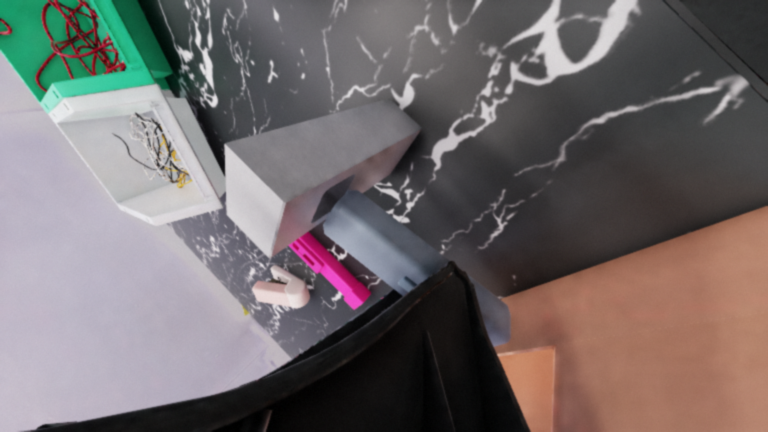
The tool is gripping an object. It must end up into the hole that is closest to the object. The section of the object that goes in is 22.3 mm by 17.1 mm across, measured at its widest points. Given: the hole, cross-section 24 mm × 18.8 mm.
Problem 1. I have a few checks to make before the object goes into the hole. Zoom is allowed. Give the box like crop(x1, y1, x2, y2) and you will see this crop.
crop(270, 130, 490, 350)
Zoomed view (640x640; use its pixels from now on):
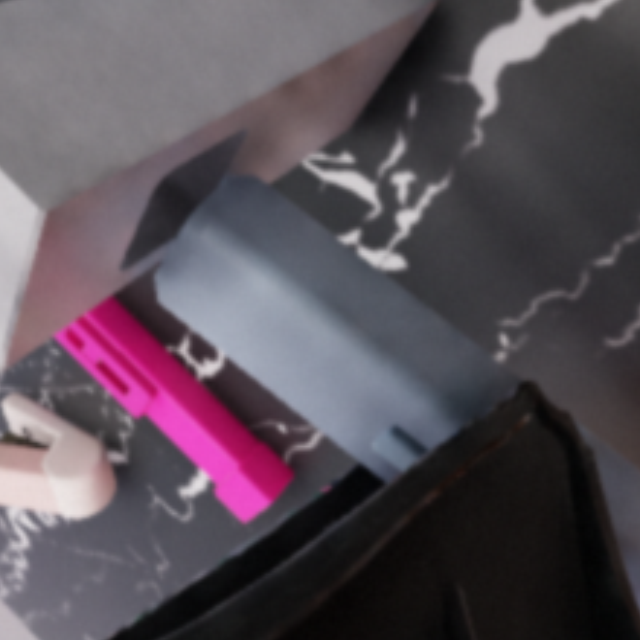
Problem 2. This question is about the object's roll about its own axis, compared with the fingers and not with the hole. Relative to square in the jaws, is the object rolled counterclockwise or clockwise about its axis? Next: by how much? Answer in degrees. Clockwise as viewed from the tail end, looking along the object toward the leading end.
2° clockwise
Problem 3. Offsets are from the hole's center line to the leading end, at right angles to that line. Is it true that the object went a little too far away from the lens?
Yes
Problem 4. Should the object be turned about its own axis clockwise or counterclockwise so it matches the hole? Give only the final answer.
counterclockwise
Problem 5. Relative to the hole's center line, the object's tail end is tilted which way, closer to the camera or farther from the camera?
farther
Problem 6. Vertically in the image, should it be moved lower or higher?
Higher
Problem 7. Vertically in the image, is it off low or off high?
Low
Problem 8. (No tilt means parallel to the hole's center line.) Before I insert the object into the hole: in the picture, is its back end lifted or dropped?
Lifted
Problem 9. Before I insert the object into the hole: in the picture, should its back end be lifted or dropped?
Dropped
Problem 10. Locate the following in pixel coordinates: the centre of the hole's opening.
[182, 201]
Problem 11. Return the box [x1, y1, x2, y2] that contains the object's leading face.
[144, 163, 241, 289]
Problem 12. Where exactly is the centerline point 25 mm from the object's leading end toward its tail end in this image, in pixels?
[317, 324]
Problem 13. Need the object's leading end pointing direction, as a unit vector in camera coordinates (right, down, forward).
[-0.79, -0.62, -0.04]
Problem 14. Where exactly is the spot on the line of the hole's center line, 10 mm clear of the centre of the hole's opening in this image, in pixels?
[232, 250]
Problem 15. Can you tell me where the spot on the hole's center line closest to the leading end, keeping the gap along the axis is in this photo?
[188, 207]
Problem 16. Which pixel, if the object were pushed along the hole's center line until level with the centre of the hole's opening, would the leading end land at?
[187, 221]
